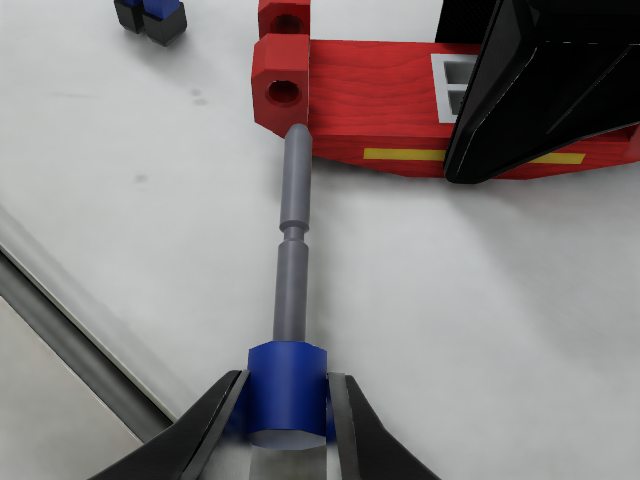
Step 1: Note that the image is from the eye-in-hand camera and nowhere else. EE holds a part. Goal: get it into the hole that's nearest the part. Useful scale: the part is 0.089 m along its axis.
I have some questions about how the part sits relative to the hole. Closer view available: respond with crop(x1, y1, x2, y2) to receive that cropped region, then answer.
crop(130, 0, 410, 280)
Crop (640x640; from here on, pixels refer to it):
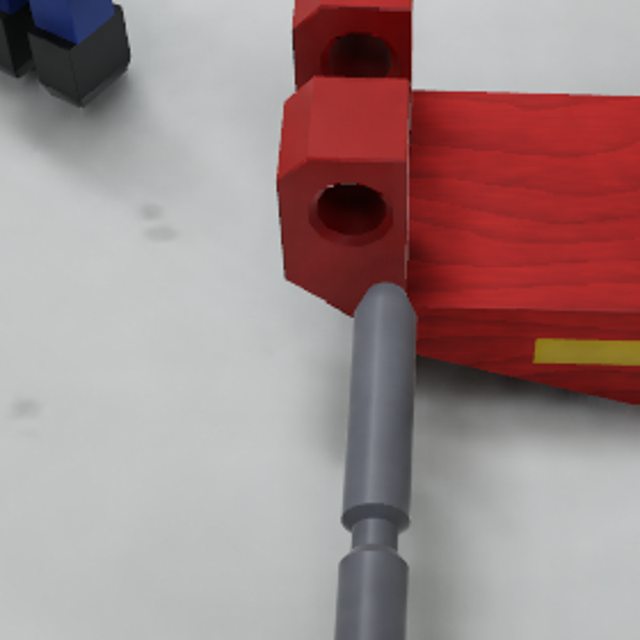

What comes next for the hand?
Shift the part 4.9 mm to the left and 7.4 mm toward the viewer. Then push it straight in.
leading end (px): (386, 293)
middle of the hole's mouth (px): (359, 63)
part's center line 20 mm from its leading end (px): (380, 421)
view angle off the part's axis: 49 deg
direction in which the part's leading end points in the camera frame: [0.02, -0.86, 0.51]
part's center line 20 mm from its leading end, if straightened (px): (381, 418)
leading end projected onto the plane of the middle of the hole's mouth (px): (393, 108)
